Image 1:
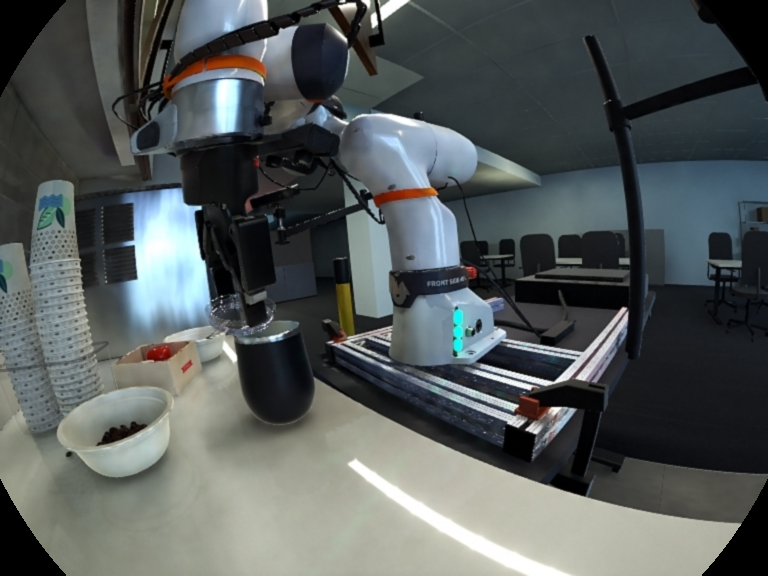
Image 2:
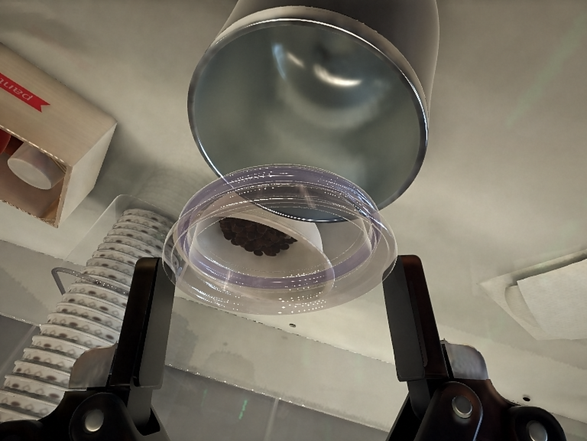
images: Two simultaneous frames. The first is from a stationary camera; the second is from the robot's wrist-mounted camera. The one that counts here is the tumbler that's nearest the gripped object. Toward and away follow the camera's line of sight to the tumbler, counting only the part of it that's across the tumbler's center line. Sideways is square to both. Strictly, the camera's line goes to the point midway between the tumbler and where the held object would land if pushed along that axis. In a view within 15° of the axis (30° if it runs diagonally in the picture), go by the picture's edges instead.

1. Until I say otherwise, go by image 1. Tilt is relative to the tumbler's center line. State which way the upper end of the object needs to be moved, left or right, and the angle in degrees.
Left, 6 degrees
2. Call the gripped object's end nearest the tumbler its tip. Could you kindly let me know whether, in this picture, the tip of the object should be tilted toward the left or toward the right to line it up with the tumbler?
The tip should be tilted toward the right.
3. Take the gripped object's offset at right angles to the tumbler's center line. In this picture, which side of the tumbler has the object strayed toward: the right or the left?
It has strayed toward the left.
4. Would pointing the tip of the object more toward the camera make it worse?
No
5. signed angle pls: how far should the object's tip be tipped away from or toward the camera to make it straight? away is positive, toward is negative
-15°
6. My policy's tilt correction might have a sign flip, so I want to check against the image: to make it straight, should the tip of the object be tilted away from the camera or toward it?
The tip should be tilted toward the camera.
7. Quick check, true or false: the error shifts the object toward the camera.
True
